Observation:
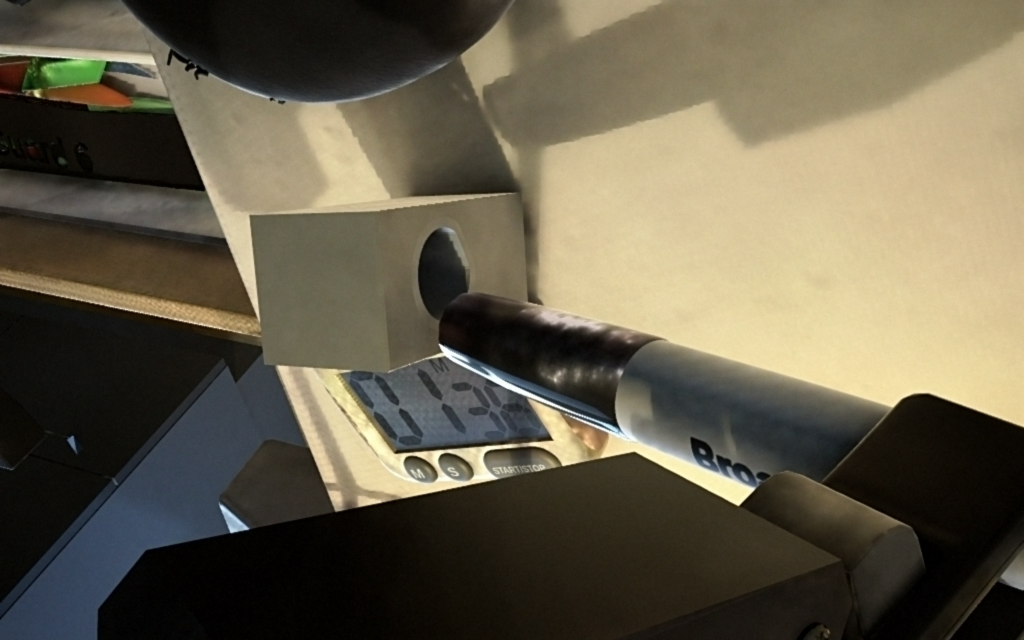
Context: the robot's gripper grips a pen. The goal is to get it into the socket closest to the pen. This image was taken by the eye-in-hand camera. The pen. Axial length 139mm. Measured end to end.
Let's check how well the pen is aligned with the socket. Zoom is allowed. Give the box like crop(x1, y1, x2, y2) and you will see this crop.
crop(320, 100, 850, 630)
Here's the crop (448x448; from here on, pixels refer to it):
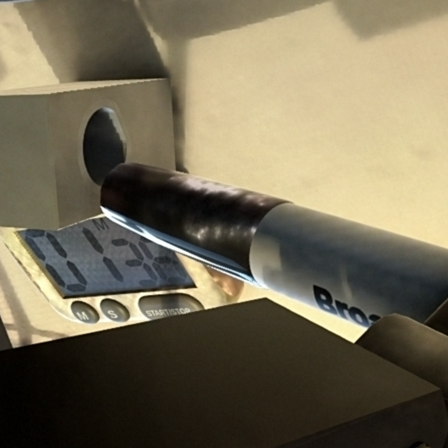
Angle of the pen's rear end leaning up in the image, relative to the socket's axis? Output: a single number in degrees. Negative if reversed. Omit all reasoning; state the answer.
-10
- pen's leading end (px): (122, 191)
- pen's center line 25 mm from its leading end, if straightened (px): (212, 195)
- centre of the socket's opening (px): (105, 147)
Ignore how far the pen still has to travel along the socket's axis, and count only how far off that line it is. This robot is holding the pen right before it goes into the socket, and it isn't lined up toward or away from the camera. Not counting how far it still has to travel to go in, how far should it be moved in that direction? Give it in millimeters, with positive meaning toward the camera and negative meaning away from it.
-2.1 mm
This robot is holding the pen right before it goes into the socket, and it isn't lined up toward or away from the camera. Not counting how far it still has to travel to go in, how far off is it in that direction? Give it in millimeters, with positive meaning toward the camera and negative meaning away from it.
+2.1 mm
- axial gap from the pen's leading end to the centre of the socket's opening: 6.8 mm
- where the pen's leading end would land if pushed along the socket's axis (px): (100, 191)
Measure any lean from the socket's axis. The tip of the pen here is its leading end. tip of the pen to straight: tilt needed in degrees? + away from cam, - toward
-18°
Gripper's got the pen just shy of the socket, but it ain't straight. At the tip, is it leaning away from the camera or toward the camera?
Away
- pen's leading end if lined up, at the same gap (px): (128, 147)
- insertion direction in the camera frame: [-0.87, -0.03, 0.50]
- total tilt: 21°
